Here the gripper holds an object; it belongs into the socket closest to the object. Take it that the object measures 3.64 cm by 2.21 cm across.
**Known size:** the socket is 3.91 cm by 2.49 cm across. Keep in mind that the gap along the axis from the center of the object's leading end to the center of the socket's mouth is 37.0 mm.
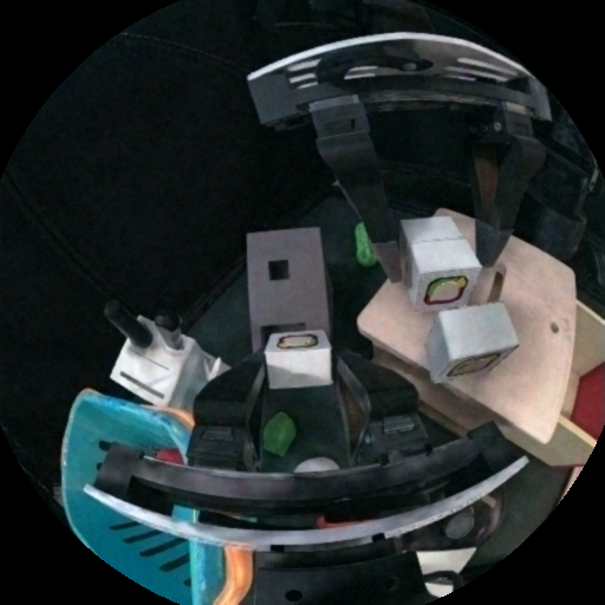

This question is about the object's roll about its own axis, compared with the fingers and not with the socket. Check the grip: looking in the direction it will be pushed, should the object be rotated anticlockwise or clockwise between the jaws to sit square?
It should be rotated clockwise between the jaws.

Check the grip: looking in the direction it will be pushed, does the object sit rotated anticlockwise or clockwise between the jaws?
It sits rotated anticlockwise between the jaws.

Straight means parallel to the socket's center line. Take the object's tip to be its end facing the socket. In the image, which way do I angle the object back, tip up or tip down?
Tip down

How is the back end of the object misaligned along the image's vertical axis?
Tilted down

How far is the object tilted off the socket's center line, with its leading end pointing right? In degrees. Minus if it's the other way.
-1

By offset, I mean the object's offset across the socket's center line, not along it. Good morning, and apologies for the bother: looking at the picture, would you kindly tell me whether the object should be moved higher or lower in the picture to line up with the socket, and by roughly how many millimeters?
Higher, by 3 mm

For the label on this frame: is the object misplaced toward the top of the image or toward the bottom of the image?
Bottom
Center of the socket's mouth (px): [283, 338]
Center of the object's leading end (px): [298, 347]
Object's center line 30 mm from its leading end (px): [299, 364]
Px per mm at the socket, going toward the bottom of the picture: 1.2
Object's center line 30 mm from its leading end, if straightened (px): [297, 353]
